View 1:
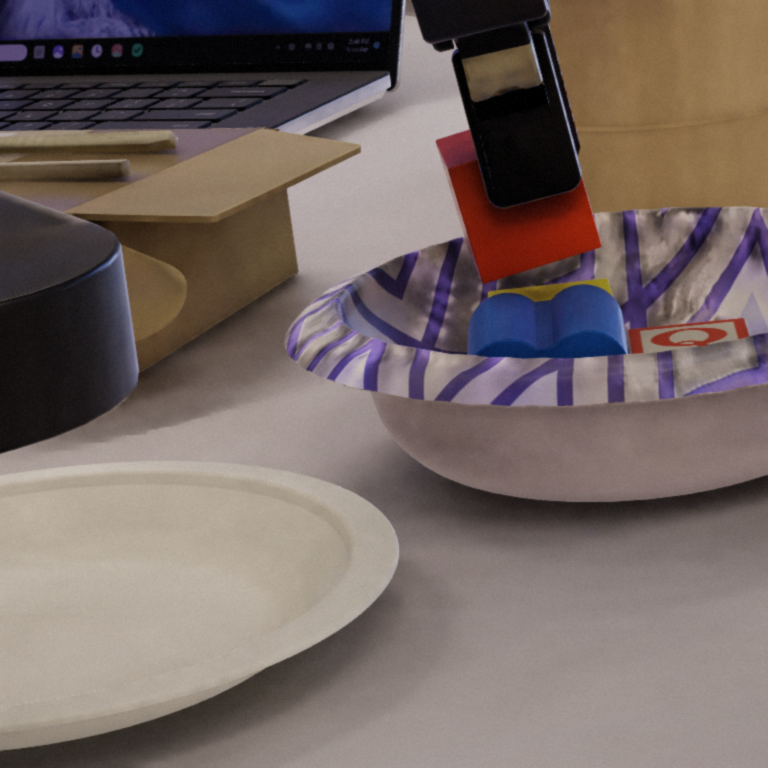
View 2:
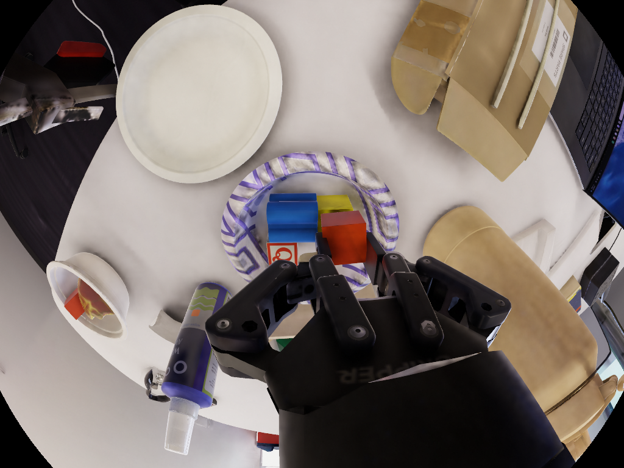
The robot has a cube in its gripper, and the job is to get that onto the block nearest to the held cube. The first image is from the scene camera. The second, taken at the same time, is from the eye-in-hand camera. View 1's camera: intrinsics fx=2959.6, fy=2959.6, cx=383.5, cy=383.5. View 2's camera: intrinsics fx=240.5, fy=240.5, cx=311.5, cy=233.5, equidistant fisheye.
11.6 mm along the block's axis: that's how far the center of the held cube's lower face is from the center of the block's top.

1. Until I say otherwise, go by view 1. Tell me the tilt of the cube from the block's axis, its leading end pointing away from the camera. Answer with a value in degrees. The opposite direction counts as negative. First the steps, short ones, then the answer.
If it were straight, the cube would be seen about 76° from end-on
It's seen about 73° from end-on
Its rear end leans 76 - 73 = 3° toward the camera, so its leading end points away from the camera
So: 3

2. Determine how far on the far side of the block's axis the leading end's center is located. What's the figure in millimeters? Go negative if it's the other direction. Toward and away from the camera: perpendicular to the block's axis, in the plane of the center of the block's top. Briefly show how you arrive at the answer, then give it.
View 1: leading end at (534, 249), block at (550, 299)
View 2: leading end at (341, 229), block at (335, 225)
Let g be the gap along the axis, d the offset away from view 1's camera, and s the offset to the right in view 1
s ≈ -2.6 mm
In view 1 it looks 12.0 mm out along the axis: 0.97 g + 0.26 d = 12.0
In view 2 it looks 3.7 mm across the axis (right is positive): 0.97 d - 0.25 s = 3.7
Solving: g = 11.5 mm, d = 3.1 mm
So: 3.1

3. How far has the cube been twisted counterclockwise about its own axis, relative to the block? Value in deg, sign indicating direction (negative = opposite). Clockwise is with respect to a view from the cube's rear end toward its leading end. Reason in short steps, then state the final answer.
Across its leading end, its midline runs from (475, 267) to (593, 230)
Matched to the block, that would run from (475, 266) to (593, 232)
So it's rolled about 4° counterclockwise
So: 4

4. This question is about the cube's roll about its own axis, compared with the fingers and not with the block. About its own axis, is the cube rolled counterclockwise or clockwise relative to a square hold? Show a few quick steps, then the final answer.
Across its leading end, its midline runs from (475, 267) to (593, 230)
Square in the fingers, that would run from (475, 265) to (593, 233)
So it's rolled about 7° counterclockwise
So: counterclockwise
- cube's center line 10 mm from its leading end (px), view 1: (522, 210)
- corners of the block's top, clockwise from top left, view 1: (486, 290), (608, 276), (617, 308), (491, 322)
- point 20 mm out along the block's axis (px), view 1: (542, 216)
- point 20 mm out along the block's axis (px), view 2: (338, 238)
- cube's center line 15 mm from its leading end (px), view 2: (343, 237)
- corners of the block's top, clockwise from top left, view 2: (316, 209), (353, 208), (351, 239), (317, 241)
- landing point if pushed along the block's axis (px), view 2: (339, 222)
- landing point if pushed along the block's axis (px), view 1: (539, 296)
